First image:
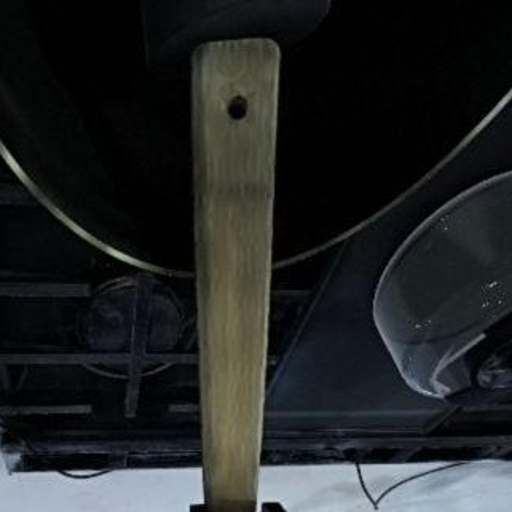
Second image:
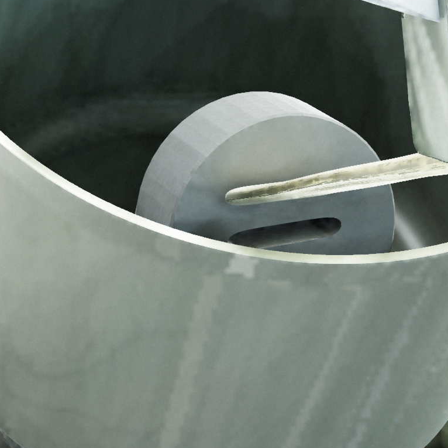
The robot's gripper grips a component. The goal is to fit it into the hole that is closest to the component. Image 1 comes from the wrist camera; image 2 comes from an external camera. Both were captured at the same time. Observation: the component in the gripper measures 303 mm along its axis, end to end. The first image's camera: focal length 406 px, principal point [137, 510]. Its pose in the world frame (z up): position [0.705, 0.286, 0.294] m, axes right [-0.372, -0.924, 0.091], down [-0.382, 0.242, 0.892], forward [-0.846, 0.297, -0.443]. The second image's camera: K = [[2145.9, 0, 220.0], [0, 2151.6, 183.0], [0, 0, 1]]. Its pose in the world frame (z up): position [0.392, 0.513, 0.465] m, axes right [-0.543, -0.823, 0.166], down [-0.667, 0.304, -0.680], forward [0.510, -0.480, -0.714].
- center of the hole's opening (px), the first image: [233, 44]
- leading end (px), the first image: [234, 45]
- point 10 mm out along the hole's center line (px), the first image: [234, 85]
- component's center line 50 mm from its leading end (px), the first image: [235, 221]
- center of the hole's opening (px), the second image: [284, 234]
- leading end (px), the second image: [280, 191]
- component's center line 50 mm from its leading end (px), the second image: [342, 175]
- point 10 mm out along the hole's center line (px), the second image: [301, 246]
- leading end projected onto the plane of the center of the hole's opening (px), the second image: [274, 187]
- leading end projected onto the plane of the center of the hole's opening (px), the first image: [233, 30]

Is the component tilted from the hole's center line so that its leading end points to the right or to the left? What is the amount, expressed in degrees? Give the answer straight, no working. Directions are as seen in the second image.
right, 6.6°

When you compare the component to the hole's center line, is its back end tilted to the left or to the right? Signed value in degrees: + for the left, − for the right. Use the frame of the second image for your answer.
6.6

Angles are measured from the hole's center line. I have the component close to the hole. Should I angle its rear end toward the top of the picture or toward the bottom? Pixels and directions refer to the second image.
Bottom

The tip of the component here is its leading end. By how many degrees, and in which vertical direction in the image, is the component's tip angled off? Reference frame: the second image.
20.2° down

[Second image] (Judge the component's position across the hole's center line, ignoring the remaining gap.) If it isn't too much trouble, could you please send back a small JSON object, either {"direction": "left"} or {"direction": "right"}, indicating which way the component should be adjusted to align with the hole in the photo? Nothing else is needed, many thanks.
{"direction": "right"}

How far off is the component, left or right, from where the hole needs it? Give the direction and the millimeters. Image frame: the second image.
2.6 mm left

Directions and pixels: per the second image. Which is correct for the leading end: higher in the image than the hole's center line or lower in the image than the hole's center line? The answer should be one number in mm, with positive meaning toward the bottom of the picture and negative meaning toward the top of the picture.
-11.8

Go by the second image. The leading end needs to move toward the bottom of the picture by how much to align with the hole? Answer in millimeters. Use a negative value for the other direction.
11.8

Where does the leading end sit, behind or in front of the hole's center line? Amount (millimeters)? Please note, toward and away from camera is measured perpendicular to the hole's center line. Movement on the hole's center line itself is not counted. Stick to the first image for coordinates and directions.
in front, 12.1 mm

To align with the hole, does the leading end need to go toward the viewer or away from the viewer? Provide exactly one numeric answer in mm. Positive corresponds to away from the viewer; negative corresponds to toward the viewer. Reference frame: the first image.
12.1
